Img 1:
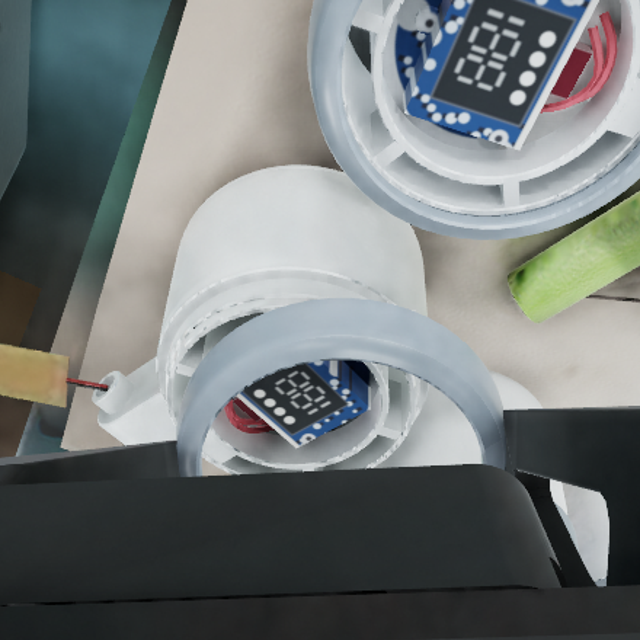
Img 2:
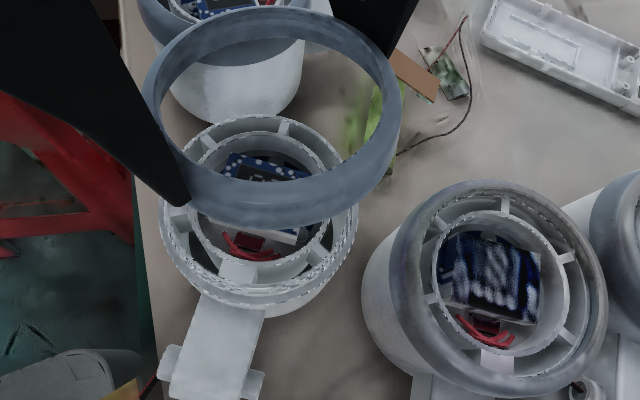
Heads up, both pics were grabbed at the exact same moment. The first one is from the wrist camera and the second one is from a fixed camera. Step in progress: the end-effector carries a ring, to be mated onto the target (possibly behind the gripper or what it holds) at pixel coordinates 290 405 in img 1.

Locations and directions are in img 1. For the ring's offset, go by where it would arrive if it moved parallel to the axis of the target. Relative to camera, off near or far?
Near
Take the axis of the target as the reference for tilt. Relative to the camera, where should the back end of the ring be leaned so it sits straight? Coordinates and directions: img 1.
Away from the camera
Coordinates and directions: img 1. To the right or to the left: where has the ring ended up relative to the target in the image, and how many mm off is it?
To the right, 9.9 mm
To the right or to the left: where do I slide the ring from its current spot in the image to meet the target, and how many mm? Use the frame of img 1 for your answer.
To the left, 9.9 mm
